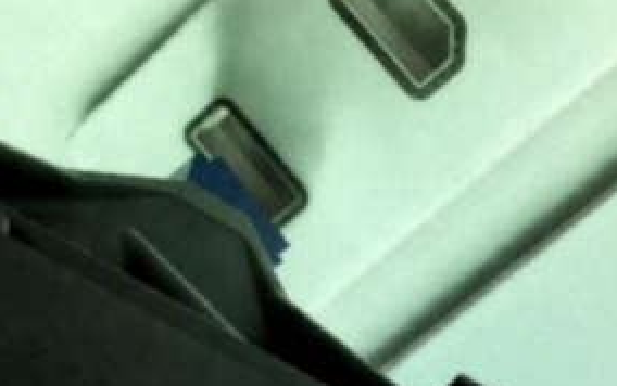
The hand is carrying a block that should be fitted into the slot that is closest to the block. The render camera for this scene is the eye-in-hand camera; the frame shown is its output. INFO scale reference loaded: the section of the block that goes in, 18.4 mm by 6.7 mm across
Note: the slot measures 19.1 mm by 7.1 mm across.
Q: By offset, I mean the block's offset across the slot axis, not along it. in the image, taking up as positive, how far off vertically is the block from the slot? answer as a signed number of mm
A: -5.4 mm
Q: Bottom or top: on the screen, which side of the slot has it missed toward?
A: bottom
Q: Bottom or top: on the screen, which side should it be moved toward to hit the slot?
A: top
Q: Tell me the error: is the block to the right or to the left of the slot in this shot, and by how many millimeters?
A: To the right, 2.6 millimeters
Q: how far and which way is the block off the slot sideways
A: 2.6 mm right
